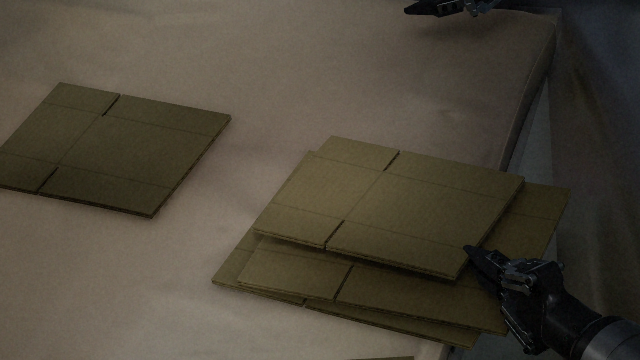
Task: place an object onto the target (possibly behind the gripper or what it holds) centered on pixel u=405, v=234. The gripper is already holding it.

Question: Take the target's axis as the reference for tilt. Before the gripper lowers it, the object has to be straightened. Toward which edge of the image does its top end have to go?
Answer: Left
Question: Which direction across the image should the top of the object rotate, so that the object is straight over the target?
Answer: Left
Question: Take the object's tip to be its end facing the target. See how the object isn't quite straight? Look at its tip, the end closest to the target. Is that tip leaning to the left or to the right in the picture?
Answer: Left
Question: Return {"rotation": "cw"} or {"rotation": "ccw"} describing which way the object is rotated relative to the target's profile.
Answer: {"rotation": "cw"}
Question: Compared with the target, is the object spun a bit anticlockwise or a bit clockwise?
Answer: clockwise
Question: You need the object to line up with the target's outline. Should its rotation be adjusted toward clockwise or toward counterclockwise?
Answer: It should be adjusted toward counterclockwise.
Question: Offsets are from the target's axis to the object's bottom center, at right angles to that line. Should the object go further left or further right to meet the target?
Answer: right
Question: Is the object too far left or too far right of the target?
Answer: left
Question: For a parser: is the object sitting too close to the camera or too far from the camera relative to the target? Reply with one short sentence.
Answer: It is too far from the camera.
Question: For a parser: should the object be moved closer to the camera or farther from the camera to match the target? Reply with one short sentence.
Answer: It should be moved closer to the camera.
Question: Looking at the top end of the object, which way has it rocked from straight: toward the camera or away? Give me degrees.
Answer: Away from the camera, 5.1°
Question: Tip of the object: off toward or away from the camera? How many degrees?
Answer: Toward, 5.1°
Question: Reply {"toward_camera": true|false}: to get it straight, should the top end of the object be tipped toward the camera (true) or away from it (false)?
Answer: {"toward_camera": true}
